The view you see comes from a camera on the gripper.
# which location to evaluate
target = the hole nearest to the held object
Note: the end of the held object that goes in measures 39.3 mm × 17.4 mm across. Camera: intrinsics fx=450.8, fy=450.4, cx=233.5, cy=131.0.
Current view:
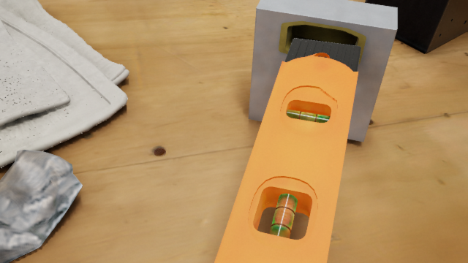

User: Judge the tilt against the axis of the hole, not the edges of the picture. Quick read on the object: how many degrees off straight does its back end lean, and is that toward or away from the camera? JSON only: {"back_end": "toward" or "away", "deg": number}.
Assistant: {"back_end": "away", "deg": 9}

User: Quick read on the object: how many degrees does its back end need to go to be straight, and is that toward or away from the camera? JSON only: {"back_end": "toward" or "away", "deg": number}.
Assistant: {"back_end": "toward", "deg": 9}

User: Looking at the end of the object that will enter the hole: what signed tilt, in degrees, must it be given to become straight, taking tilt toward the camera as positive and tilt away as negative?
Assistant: -9°

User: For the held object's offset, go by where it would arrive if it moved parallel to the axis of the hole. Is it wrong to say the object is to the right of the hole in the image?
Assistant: No

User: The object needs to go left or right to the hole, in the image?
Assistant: Left

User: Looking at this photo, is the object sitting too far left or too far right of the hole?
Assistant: It's sitting too far right.

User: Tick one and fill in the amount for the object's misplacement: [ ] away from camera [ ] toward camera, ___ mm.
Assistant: Toward camera, 5.5 mm

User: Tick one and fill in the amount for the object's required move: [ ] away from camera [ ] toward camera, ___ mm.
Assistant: Away from camera, 5.5 mm

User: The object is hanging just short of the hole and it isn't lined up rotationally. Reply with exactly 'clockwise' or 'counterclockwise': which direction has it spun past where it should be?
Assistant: counterclockwise

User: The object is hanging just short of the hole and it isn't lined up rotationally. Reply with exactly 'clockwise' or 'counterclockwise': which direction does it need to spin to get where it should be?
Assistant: clockwise

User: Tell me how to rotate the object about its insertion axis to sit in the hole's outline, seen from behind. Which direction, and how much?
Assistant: Clockwise, 3 degrees
